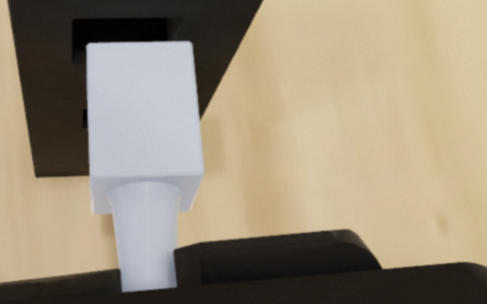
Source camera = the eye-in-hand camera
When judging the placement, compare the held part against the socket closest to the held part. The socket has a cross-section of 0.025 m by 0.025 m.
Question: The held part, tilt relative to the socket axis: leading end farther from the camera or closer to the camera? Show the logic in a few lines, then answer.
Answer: If it were straight, the held part would be seen about 67° from end-on
It's seen about 59° from end-on
Its back end leans 67 - 59 = 8° closer to the camera, so its leading end points farther from the camera
Answer: farther
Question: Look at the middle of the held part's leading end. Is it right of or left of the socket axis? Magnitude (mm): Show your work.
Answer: Leading end at [136, 67], socket at [124, 42]
Gap along the axis ≈ 6.1 mm
Pushed straight in, it lands at [135, 44]
Its miss has a component of 10.9 px right
Scale that way ≈ 4.14 px/mm
Offset = 10.9 / 4.14 = 2.6 mm
Answer: 2.6 mm right
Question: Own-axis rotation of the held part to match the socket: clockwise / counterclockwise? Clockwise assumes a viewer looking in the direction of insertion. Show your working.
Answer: Across its leading end, its midline runs from [86, 68] to [186, 66]
Matched to the socket, that would run from [86, 67] to [186, 67]
So it's rolled about 2° counterclockwise
Answer: clockwise
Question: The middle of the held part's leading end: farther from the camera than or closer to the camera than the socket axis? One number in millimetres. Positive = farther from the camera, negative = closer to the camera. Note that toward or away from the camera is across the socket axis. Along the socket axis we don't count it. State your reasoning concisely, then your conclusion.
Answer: Leading end at [136, 67], socket at [124, 42]
Gap along the axis ≈ 6.1 mm
Pushed straight in, it lands at [135, 44]
Its miss has a component of 3.0 px farther from the camera
Scale that way ≈ 1.77 px/mm
Offset = 3.0 / 1.77 = 1.7 mm
Answer: 1.7
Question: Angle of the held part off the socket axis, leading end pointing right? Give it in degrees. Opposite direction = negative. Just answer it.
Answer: 0
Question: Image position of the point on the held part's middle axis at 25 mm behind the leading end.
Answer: [142, 163]
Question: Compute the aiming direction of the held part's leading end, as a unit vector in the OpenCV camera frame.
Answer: [-0.05, -0.92, 0.39]
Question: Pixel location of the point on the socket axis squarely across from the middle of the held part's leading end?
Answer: [125, 65]
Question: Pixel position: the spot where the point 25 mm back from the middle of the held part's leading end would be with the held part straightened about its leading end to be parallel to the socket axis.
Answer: [143, 167]
